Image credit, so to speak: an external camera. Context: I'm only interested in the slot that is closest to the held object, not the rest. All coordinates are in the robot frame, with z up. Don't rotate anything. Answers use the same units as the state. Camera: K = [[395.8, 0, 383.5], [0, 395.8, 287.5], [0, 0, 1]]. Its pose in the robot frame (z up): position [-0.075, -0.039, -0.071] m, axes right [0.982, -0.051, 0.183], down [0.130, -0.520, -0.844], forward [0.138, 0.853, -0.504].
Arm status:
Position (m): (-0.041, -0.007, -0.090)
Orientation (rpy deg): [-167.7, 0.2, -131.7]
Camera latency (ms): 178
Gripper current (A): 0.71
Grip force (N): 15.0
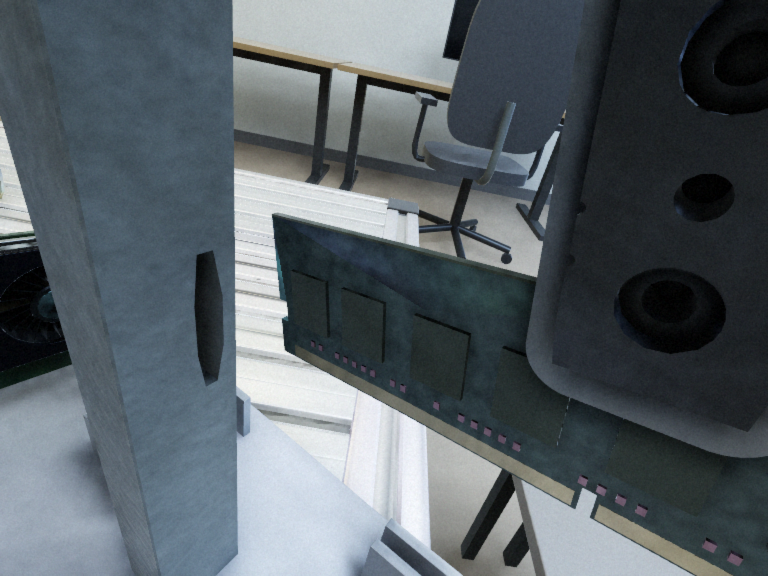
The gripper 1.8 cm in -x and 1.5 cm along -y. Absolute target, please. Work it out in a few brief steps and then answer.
Now at (-0.041, -0.007, -0.090)
Move by (-0.018, -0.015, 0.000)
x: -0.041 - 0.018 = -0.059
y: -0.007 - 0.015 = -0.022
z: -0.090 + 0.000 = -0.090
Final answer: (-0.059, -0.022, -0.090)
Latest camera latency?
178 ms
